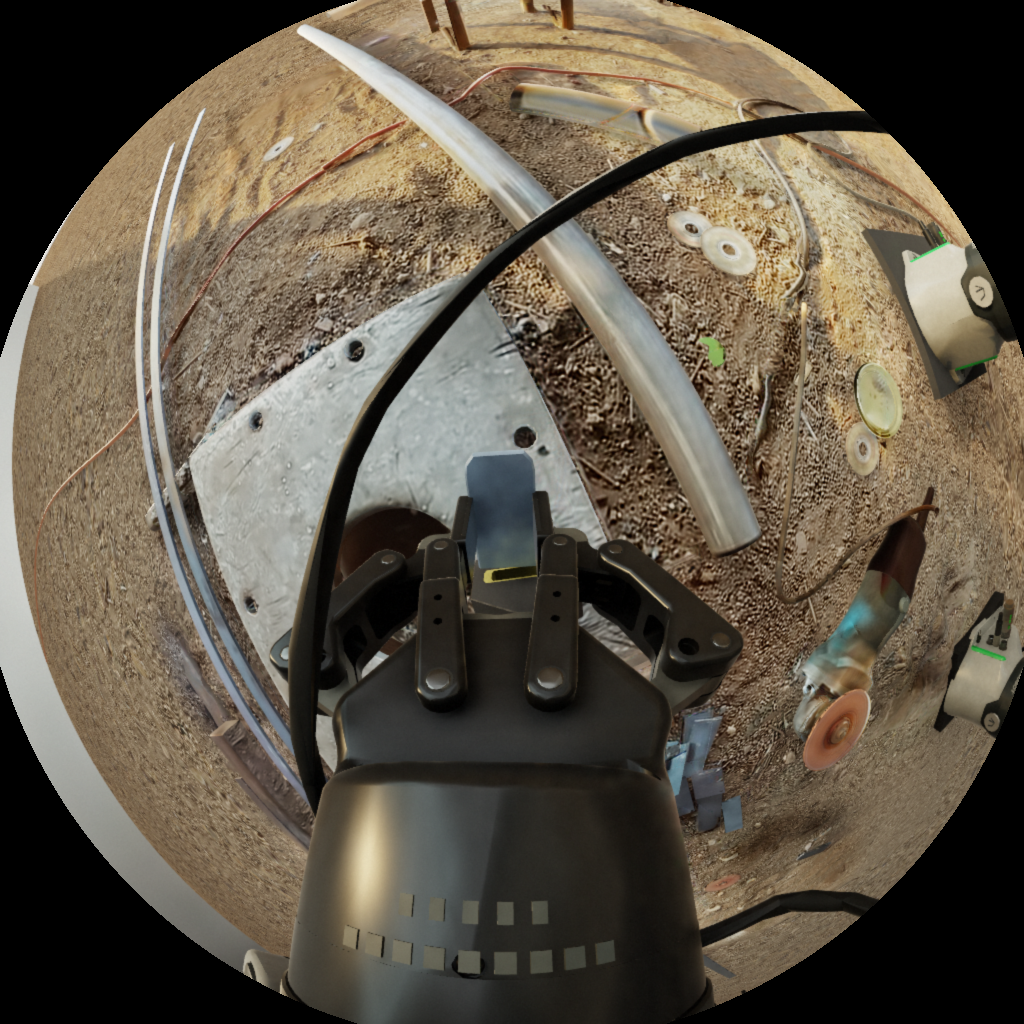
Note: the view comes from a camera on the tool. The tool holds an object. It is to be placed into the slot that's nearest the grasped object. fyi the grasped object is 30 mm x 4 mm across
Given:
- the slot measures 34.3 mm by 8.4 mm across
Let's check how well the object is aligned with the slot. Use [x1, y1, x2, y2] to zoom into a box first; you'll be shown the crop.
[440, 430, 620, 610]
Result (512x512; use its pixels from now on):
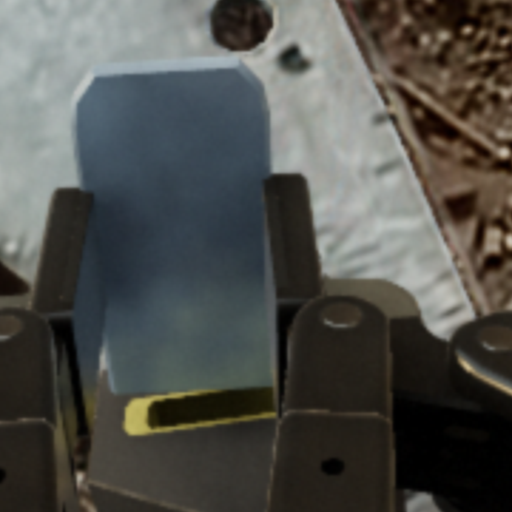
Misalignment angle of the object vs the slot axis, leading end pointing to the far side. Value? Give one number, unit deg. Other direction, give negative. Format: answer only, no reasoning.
6
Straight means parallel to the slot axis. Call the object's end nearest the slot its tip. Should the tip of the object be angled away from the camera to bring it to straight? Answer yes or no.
no
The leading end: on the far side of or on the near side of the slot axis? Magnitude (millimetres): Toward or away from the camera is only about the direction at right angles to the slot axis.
1.2 mm to the far side
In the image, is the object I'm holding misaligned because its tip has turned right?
No
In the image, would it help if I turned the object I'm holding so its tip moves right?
Yes
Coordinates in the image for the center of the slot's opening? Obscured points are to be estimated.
[238, 402]
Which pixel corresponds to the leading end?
[193, 383]
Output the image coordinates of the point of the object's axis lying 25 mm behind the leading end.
[183, 273]
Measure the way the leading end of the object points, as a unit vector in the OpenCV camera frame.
[0.06, 0.82, 0.58]
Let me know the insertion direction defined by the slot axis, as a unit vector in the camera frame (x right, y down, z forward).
[0.17, 0.85, 0.49]
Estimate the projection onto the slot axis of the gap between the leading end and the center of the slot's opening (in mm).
5.7
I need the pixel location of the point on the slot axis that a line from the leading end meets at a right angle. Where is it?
[234, 378]
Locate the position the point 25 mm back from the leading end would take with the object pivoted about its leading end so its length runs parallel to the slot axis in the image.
[167, 267]
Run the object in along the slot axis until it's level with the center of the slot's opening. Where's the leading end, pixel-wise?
[198, 407]
